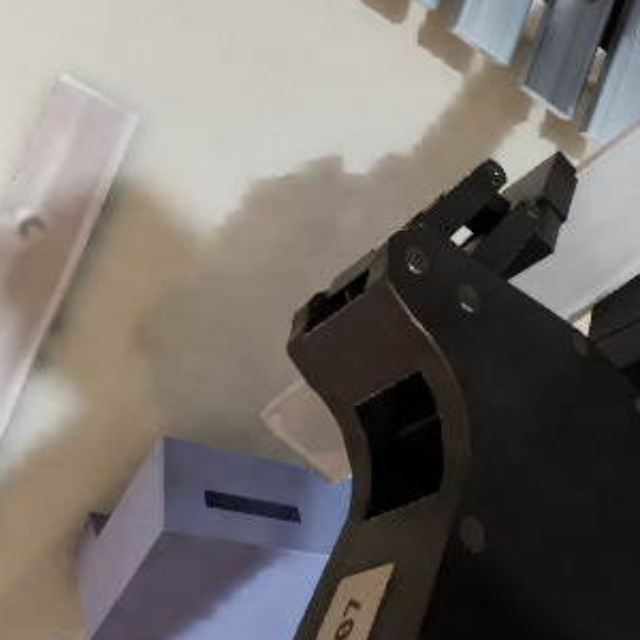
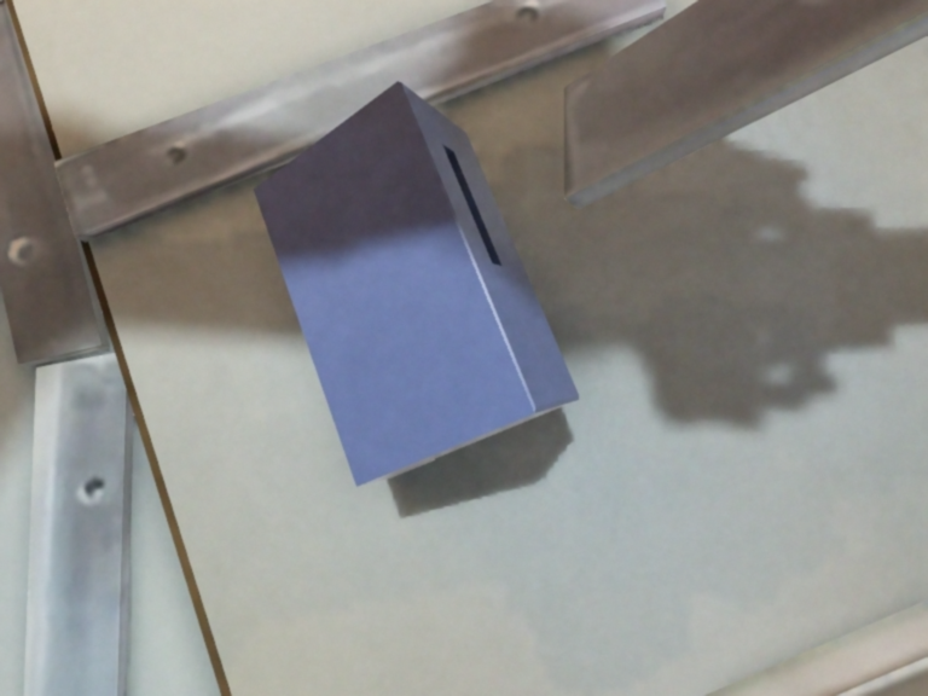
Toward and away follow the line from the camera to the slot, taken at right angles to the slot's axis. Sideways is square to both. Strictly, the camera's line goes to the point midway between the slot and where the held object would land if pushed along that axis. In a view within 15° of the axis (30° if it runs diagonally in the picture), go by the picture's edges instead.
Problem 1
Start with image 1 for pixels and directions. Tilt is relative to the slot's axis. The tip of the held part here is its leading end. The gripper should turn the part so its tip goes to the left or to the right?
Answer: So the tip goes to the right.
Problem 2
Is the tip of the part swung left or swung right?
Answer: It's swung left.
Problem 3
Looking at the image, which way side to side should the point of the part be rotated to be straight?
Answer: Right
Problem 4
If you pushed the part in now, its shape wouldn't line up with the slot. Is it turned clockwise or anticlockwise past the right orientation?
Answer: It's turned clockwise past it.
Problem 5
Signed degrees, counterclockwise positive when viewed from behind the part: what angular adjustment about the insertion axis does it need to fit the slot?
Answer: +24
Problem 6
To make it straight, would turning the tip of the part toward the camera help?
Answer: Yes
